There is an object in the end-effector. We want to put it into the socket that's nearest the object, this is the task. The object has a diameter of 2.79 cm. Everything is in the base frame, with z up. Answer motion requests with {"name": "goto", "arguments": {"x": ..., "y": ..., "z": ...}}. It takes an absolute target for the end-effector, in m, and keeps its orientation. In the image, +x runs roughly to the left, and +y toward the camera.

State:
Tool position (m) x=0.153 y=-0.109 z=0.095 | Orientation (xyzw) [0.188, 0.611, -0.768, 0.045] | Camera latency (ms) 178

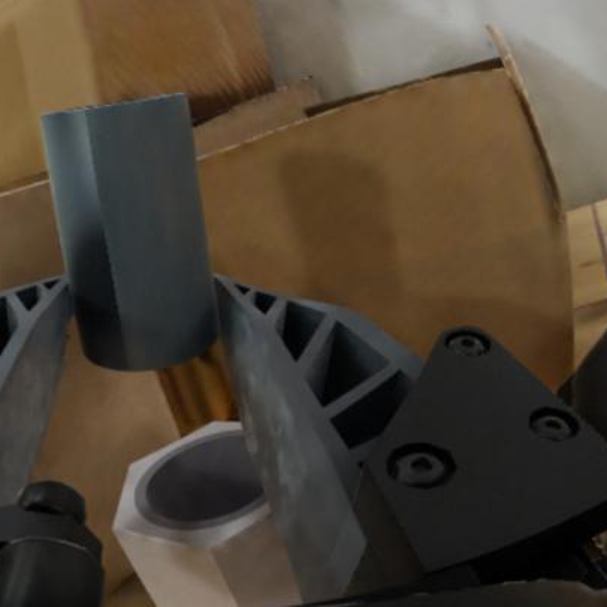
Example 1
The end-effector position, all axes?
x=0.153 y=-0.109 z=0.095

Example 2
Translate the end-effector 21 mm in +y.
{"name": "goto", "arguments": {"x": 0.153, "y": -0.088, "z": 0.095}}
